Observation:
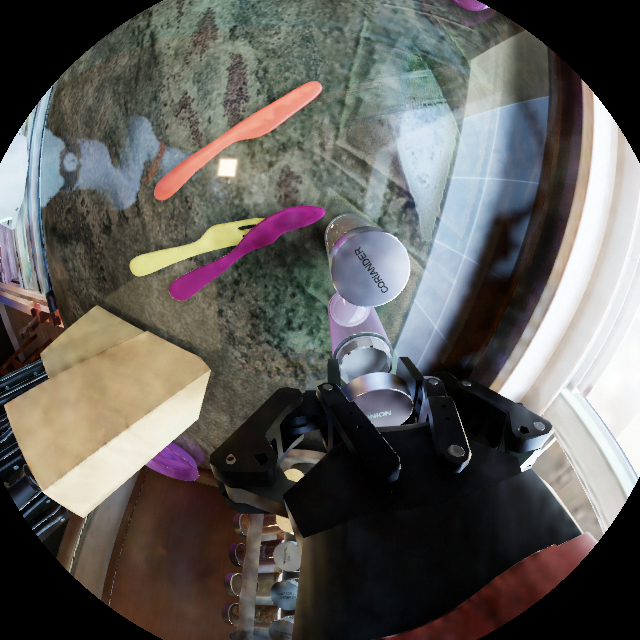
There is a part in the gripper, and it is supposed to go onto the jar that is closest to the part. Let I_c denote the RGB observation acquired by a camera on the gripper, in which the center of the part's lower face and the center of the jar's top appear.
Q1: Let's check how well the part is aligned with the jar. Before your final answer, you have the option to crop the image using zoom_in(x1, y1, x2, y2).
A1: zoom_in(310, 320, 420, 430)
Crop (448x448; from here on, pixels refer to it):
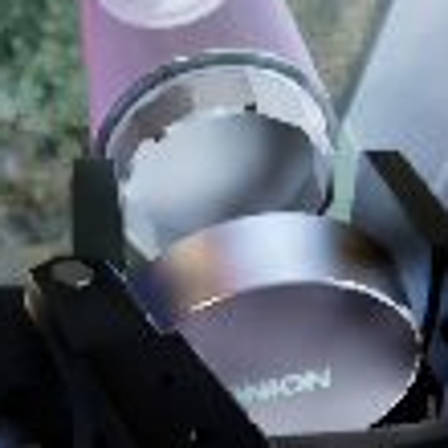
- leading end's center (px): (258,319)
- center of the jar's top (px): (227,195)
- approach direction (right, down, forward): [-0.02, -0.50, 0.87]
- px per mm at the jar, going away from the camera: 4.4
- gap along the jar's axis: 25.8 mm
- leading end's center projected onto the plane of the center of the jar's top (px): (230,204)
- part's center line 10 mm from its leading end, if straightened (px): (270,371)
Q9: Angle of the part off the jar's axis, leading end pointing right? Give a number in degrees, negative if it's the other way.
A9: 1
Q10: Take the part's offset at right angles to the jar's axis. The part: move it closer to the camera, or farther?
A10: Closer
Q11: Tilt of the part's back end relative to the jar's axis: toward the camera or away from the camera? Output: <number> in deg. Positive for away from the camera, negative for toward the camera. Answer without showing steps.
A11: 0
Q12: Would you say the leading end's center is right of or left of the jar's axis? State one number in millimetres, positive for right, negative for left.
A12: 0.1
